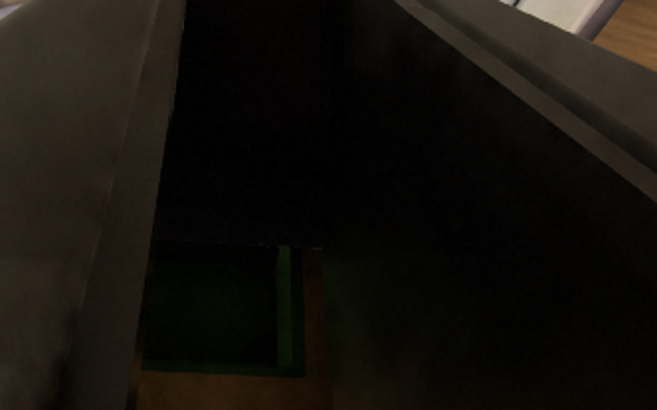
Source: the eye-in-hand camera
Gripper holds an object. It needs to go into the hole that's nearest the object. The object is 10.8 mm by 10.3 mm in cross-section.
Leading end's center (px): (236, 166)
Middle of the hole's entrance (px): (188, 273)
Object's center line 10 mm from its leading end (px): (255, 52)
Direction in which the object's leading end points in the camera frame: [-0.11, 0.71, 0.69]
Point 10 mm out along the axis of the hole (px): (202, 162)

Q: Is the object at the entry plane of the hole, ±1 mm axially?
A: No
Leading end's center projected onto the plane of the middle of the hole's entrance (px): (229, 213)
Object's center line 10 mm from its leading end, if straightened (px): (254, 47)

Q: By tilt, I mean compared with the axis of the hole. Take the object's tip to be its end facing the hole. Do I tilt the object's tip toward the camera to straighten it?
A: Yes.

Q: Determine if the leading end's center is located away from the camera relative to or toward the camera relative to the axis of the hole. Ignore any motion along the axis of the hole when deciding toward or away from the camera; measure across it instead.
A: Away

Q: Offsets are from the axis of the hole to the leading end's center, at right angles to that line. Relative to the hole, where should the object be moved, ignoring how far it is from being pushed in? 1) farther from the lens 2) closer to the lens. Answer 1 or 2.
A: 2

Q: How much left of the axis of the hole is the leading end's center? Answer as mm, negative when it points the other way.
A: -1.8

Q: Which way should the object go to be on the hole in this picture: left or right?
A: left

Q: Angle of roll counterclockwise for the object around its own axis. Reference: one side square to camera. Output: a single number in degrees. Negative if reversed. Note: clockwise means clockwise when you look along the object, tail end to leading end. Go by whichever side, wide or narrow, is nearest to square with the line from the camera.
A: 8

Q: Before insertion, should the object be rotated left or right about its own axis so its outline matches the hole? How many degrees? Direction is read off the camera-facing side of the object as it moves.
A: 0°

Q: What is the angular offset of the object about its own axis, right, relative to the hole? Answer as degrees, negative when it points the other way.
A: 0

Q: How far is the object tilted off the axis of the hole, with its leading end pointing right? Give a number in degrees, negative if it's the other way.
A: 0
